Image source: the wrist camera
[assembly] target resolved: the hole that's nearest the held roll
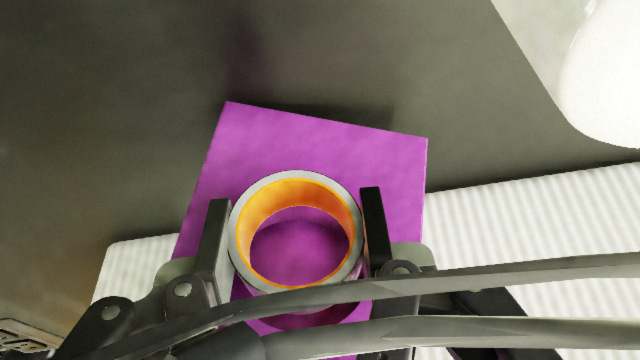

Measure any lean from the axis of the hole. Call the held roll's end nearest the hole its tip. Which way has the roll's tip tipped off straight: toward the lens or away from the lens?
Away from the lens, by 7°.
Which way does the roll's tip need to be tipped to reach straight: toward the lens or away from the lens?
Toward the lens, by 7°.
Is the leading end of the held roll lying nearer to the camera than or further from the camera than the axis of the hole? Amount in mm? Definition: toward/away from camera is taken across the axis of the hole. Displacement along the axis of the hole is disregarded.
further, 3 mm
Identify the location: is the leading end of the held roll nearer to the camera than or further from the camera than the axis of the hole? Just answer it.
further
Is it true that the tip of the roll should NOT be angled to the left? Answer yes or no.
no
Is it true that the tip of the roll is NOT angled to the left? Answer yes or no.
yes
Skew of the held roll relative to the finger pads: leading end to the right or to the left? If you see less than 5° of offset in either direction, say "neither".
neither
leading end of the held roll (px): [300, 252]
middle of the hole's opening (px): [300, 263]
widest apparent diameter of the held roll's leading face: 126 px
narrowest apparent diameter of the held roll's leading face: 118 px
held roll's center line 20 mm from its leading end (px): [297, 233]
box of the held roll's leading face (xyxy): [237, 195, 362, 315]
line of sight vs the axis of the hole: 23°
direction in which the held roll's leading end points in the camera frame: [0.00, 0.44, 0.90]
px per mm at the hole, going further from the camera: 2.5
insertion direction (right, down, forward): [-0.09, 0.53, 0.84]
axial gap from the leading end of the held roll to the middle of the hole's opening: 3 mm
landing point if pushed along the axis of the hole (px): [299, 255]
